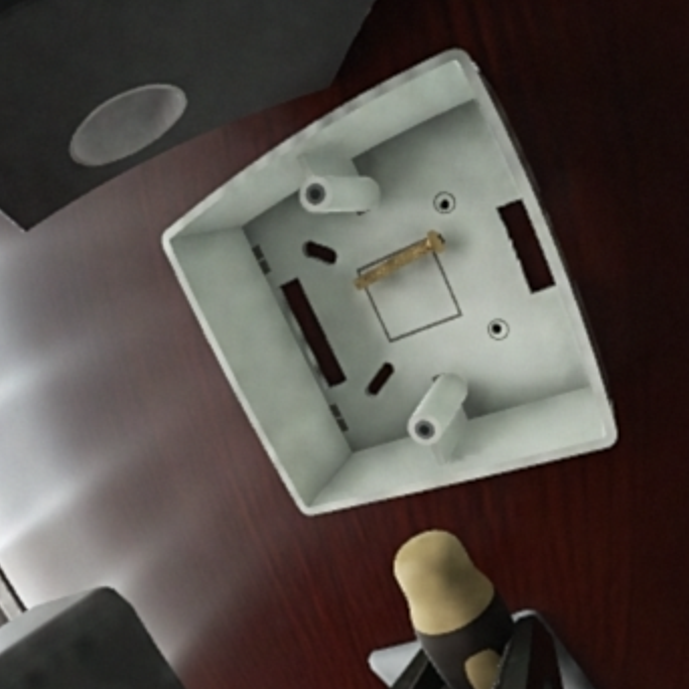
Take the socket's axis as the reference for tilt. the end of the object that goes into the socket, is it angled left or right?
right
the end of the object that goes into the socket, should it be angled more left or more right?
left
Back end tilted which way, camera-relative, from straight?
Toward the camera.
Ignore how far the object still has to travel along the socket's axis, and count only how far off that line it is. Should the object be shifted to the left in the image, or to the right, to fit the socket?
It should be shifted to the left.
